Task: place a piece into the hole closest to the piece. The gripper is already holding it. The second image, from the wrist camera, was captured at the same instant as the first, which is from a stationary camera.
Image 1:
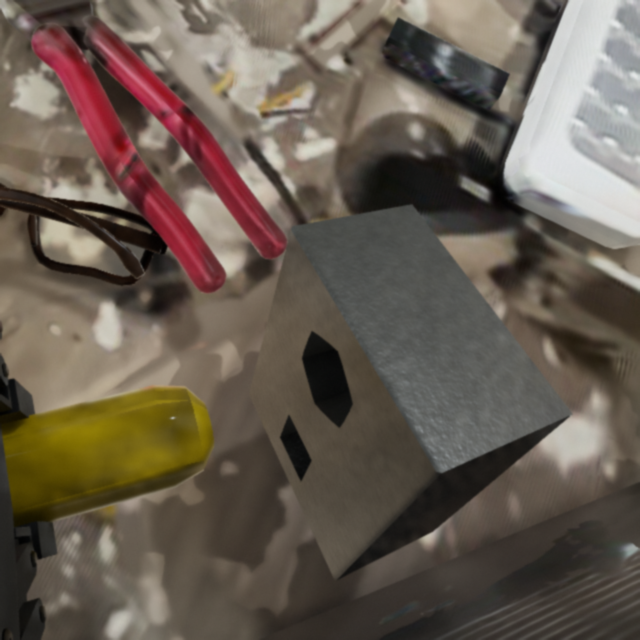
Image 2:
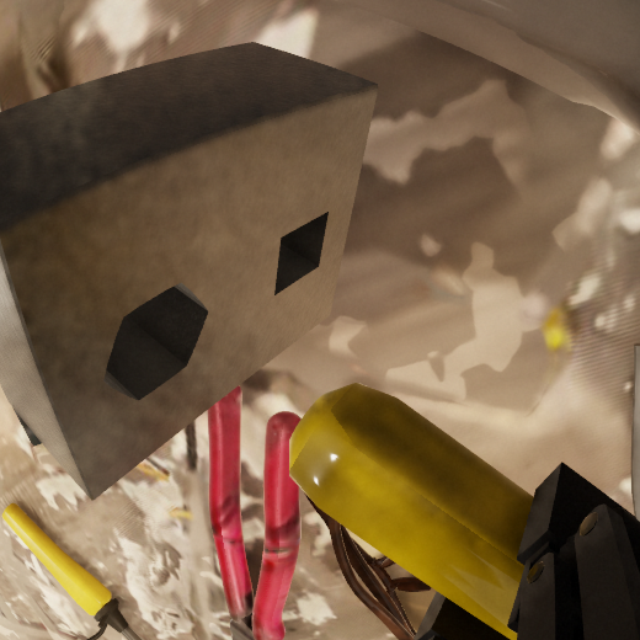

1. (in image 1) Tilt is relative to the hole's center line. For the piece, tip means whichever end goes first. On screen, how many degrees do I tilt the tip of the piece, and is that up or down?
4°, up
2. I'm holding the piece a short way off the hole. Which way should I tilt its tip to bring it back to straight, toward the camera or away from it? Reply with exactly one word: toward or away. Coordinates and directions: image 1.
away
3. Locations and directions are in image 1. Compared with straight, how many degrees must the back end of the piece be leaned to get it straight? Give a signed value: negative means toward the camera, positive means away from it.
-7°
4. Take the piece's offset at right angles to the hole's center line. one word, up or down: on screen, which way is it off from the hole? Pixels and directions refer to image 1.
down
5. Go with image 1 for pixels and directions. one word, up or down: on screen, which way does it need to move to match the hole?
up
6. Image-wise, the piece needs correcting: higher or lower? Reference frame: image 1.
Higher
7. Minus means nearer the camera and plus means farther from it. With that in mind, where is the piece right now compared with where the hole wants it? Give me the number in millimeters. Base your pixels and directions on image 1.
+8.9 mm
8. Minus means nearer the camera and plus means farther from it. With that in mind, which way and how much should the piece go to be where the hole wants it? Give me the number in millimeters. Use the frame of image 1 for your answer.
-8.9 mm
